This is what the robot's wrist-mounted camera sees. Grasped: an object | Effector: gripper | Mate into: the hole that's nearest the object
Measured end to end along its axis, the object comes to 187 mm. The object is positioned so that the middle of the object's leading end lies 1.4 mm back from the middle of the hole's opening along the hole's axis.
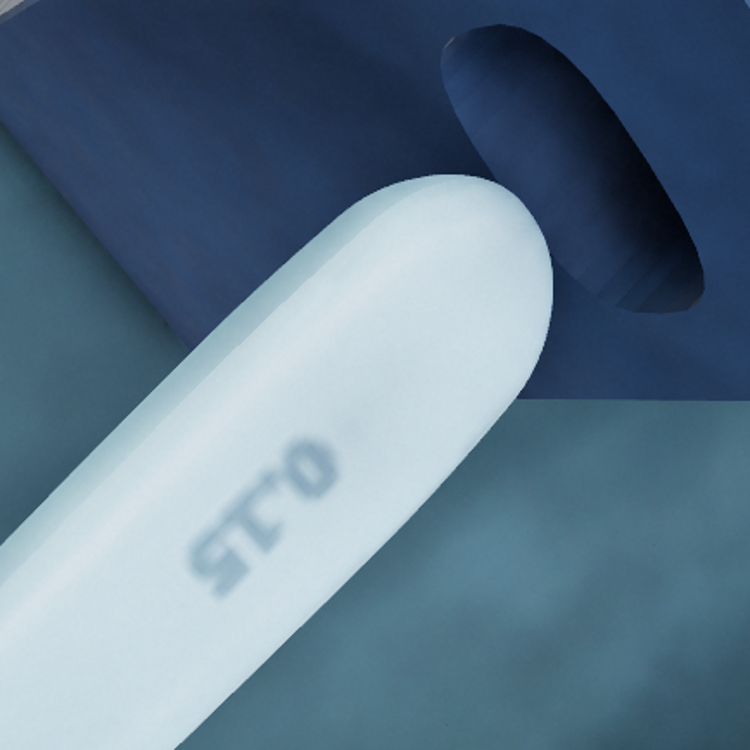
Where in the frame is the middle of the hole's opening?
(570,176)

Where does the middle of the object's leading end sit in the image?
(526,212)

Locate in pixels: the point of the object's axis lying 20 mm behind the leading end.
(268,457)

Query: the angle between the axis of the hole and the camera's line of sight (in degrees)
59.5

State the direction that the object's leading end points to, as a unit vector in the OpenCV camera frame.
[0.73, -0.69, 0.02]

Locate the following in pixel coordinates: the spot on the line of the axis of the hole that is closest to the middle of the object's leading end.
(553,194)

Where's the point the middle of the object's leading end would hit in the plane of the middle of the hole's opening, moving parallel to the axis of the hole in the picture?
(543,195)

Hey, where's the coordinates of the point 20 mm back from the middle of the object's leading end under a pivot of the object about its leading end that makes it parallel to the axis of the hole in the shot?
(289,462)

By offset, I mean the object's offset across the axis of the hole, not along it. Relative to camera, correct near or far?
Near

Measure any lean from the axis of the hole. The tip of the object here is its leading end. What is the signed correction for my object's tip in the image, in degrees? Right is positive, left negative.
-3.1°

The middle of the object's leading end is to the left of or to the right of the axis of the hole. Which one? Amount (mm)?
0.4 mm left

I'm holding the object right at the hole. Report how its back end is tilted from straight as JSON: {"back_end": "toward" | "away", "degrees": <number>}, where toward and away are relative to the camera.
{"back_end": "away", "degrees": 6.6}

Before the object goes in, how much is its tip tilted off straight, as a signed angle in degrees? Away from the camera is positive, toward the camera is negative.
-6.6°
